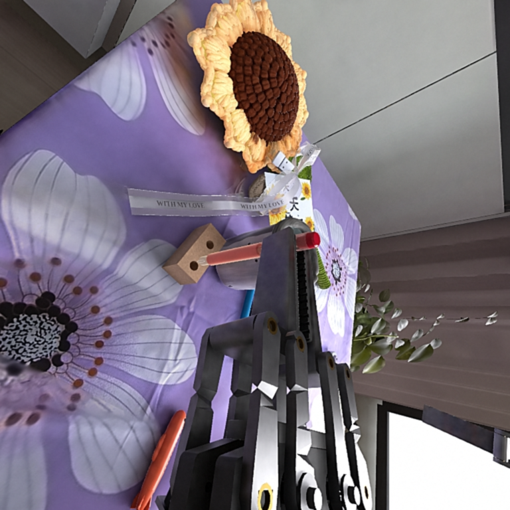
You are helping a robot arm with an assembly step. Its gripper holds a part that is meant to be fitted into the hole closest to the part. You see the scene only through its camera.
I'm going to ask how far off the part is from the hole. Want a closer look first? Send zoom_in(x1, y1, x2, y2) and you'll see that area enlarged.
zoom_in(160, 210, 260, 310)
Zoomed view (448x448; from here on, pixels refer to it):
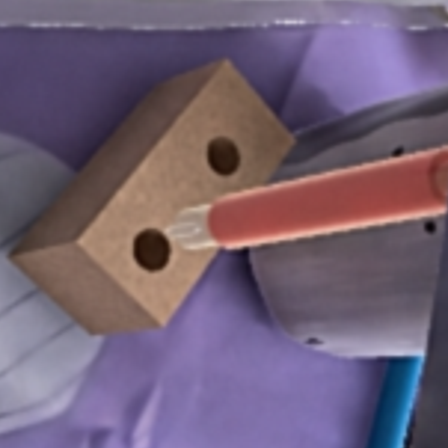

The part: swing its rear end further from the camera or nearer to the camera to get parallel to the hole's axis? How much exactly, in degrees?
0.0°

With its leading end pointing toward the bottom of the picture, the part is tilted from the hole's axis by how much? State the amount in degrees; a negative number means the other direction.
-0.7

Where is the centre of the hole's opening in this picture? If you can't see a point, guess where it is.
[152, 250]

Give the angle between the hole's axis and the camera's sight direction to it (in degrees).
33.5°

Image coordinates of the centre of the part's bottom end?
[168, 233]

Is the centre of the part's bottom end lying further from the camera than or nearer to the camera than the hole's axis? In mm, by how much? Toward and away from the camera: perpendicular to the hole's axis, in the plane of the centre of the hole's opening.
Nearer, 1.7 mm

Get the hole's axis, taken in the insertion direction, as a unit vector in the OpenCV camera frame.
[-0.73, 0.14, 0.67]

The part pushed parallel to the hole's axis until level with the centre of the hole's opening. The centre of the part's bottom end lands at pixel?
[142, 238]

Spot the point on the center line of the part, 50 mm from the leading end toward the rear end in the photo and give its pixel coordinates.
[330, 201]

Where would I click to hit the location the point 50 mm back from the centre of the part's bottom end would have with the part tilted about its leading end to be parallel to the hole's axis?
[329, 198]

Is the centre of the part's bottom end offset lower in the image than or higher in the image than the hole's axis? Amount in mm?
Higher, 2.8 mm

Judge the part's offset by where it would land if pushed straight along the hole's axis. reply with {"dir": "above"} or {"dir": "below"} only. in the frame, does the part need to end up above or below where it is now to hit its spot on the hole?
{"dir": "below"}
